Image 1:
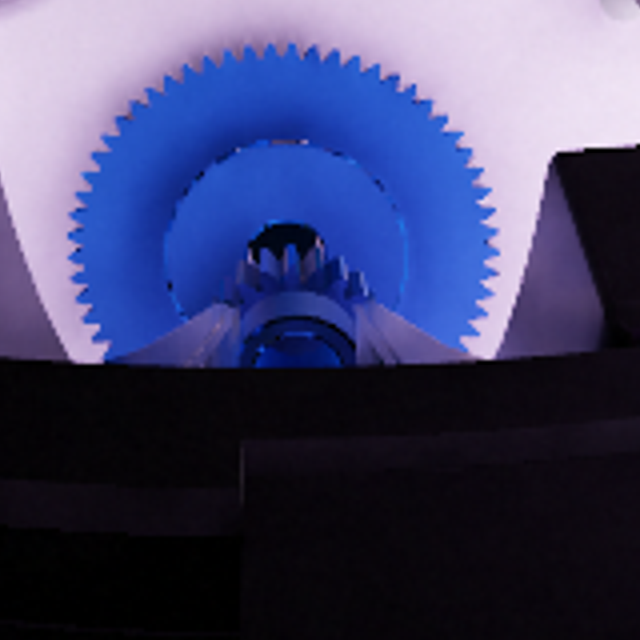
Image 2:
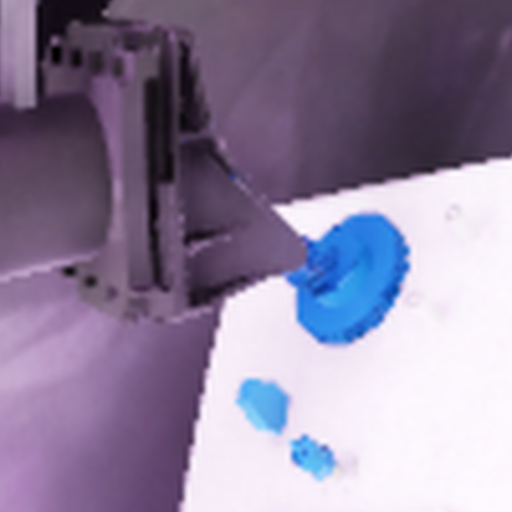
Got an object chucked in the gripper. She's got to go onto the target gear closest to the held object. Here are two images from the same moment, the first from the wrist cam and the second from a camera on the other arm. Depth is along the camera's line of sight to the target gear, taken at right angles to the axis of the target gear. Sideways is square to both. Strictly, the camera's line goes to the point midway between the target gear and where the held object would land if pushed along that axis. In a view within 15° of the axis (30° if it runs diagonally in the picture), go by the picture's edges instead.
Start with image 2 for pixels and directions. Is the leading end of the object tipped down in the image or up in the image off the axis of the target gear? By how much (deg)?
Hard to tell from this view: somewhere between 17° up and 14° down. A closer look or another angle would help.
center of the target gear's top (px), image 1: (286, 257)
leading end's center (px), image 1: (294, 320)
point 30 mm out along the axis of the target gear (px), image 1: (293, 283)
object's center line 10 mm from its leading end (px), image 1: (296, 345)
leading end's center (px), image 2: (313, 268)
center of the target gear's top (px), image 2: (330, 259)
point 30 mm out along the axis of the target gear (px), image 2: (290, 222)
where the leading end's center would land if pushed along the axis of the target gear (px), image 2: (322, 276)
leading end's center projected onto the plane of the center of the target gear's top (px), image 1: (293, 313)
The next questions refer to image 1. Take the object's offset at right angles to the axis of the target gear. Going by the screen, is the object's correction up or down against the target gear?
The correction is up on the screen.
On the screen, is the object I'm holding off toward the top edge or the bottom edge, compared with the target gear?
bottom
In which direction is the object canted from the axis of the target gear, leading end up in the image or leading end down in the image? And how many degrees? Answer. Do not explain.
10° up
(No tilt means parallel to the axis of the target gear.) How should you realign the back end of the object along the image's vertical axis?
Tilt it up
